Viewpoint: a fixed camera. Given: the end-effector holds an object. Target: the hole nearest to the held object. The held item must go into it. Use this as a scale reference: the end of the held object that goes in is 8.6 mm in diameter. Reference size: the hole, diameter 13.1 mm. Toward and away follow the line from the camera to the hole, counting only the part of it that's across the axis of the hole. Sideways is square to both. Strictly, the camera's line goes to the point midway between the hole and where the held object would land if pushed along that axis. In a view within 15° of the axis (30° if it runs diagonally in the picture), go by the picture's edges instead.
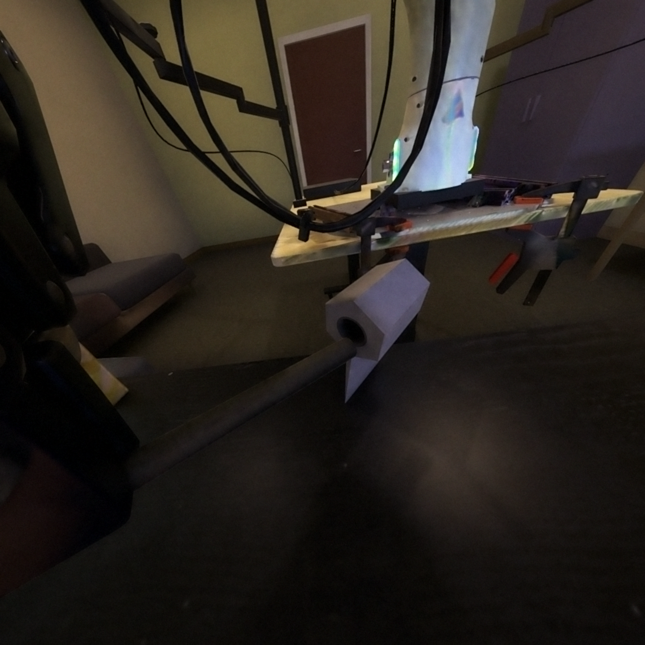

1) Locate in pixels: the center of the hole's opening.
[351, 332]
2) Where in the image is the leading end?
[350, 346]
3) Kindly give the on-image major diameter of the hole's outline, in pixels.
32 px
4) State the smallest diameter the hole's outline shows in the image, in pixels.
19 px
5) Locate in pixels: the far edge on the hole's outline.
[345, 338]
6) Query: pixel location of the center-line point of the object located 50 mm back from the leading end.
[219, 421]
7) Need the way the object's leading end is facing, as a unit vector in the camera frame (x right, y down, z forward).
[0.82, -0.38, 0.44]
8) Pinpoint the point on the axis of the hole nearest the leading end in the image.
[343, 339]
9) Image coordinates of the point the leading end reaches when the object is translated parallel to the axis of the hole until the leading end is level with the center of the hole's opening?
[358, 338]
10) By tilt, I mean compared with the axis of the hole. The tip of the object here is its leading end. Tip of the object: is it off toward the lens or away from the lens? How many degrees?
Toward the lens, 3°
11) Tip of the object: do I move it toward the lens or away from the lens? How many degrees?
Away from the lens, 3°
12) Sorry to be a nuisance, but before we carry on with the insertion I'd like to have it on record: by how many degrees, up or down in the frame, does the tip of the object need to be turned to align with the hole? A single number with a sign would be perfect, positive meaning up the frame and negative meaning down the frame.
+13°
